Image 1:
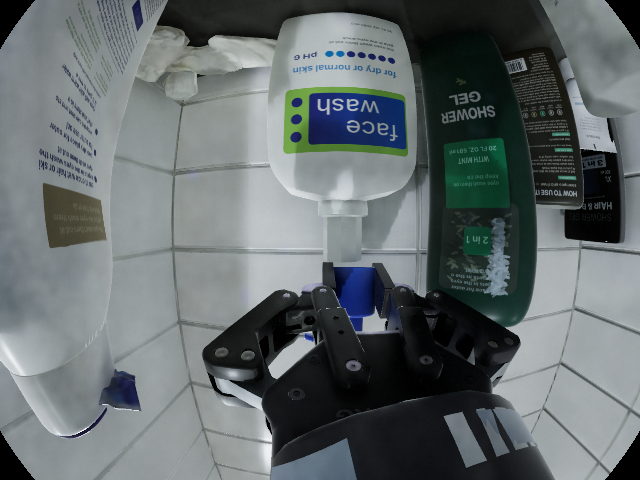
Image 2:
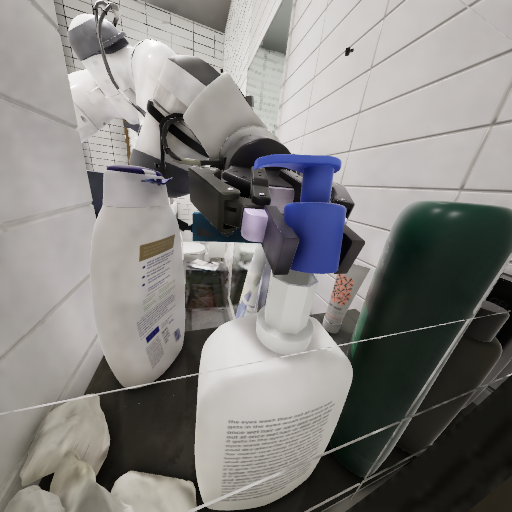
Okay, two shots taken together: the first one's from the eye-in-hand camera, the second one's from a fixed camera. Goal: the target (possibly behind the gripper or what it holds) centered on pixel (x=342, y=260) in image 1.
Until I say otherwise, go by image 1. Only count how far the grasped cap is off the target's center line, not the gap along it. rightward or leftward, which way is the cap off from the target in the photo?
rightward

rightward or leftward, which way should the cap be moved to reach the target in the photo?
leftward

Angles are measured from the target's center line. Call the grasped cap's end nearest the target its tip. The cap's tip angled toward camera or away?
away

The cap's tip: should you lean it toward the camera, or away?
toward
